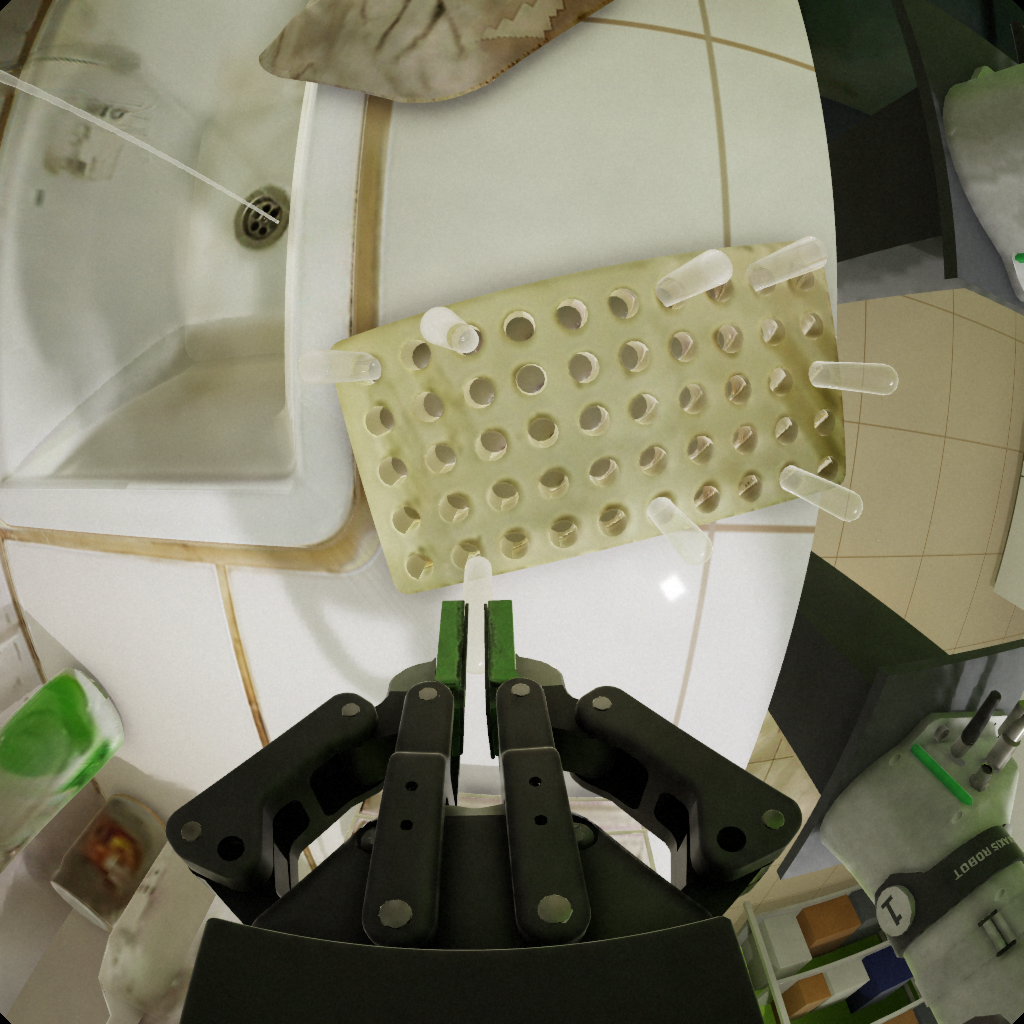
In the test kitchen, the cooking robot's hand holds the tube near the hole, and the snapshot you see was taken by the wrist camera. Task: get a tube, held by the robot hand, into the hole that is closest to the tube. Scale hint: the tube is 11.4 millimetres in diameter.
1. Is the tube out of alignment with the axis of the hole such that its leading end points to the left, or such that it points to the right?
left
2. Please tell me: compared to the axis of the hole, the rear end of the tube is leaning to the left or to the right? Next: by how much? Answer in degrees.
right, 4 deg
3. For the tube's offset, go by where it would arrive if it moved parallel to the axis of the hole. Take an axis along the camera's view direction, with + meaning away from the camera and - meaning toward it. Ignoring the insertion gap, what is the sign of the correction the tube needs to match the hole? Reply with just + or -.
-
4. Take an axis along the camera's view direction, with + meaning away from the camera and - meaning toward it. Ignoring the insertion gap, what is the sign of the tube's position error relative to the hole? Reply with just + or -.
+
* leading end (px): (478, 568)
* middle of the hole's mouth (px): (466, 556)
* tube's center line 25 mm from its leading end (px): (477, 594)
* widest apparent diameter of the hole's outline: 29 px
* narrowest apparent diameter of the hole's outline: 26 px
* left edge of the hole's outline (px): (452, 552)
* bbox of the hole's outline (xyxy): [452, 542, 480, 569]
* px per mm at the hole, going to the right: 2.4
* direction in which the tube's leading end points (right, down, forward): [-0.05, -0.29, 0.96]
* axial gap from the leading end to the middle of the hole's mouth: 3.4 mm
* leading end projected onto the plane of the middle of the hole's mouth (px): (478, 565)
